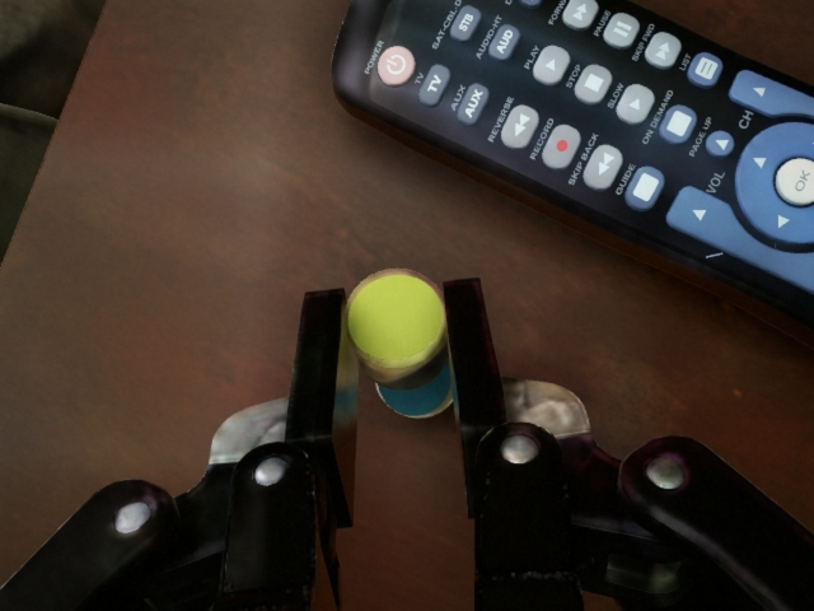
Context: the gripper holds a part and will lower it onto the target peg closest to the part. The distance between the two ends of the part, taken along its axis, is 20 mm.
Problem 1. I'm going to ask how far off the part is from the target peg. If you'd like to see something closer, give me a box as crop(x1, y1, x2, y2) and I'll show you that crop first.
crop(280, 220, 530, 470)
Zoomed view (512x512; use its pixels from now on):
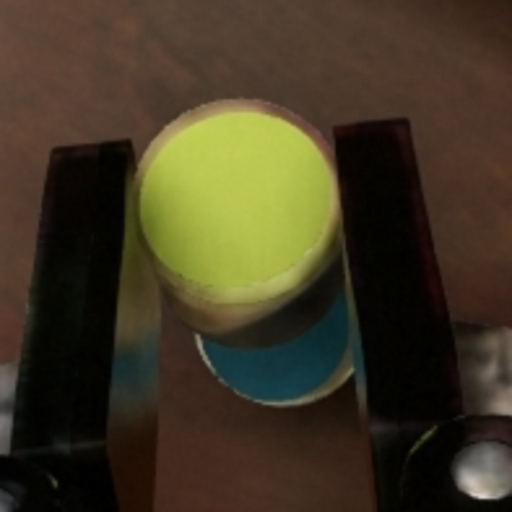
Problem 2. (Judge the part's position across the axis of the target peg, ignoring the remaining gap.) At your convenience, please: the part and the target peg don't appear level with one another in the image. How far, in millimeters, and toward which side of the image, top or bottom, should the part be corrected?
Toward the bottom, 4.7 mm
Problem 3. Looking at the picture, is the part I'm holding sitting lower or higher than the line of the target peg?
higher
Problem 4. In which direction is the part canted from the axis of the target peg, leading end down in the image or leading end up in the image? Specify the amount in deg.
down, 10°
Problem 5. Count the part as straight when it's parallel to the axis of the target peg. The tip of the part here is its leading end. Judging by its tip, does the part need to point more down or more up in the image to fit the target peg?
up
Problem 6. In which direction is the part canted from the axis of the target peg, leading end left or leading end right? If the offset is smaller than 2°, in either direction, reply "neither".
neither
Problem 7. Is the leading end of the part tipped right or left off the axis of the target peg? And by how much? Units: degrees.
right, 1°
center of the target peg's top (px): (280, 314)
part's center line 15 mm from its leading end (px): (240, 211)
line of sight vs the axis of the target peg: 4°
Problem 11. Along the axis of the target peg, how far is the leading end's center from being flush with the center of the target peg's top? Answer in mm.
Unclear when looking along the axis: probably 2 to 21 mm. A look from the side would settle it.
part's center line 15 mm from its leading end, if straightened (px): (243, 240)
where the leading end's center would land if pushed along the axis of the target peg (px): (257, 267)
